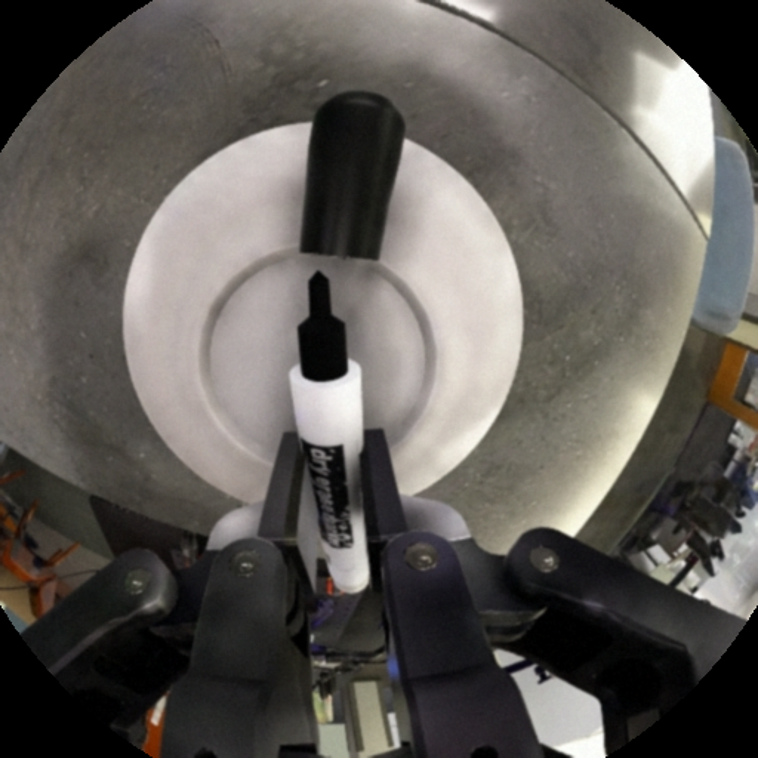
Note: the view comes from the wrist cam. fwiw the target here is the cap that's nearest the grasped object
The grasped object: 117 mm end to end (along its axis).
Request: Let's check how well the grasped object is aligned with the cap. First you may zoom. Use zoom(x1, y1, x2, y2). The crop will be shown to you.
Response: zoom(230, 220, 420, 410)
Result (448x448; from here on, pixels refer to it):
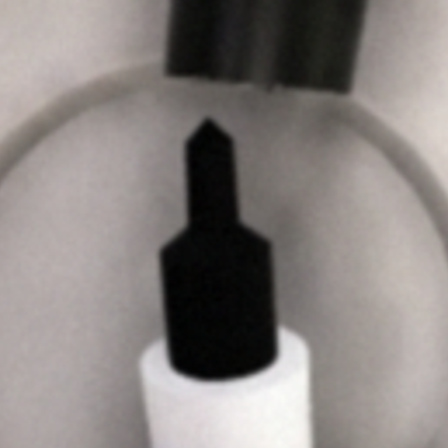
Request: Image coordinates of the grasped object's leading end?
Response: (208, 116)
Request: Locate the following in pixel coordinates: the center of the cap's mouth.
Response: (257, 84)
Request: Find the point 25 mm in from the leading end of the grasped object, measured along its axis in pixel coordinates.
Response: (227, 394)
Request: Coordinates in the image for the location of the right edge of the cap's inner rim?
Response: (318, 91)
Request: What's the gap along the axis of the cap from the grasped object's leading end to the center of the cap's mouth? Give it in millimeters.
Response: 3.0 mm
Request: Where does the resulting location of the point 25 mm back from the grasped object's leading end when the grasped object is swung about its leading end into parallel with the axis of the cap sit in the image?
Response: (186, 404)
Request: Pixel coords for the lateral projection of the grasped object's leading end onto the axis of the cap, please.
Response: (253, 118)
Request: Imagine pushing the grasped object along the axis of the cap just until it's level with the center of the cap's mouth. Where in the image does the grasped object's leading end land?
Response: (212, 79)
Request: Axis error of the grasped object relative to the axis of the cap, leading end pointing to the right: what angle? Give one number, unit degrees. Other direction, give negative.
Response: -8
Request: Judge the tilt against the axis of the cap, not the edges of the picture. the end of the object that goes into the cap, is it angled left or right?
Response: left
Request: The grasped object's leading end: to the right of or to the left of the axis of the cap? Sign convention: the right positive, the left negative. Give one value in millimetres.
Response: -3.8
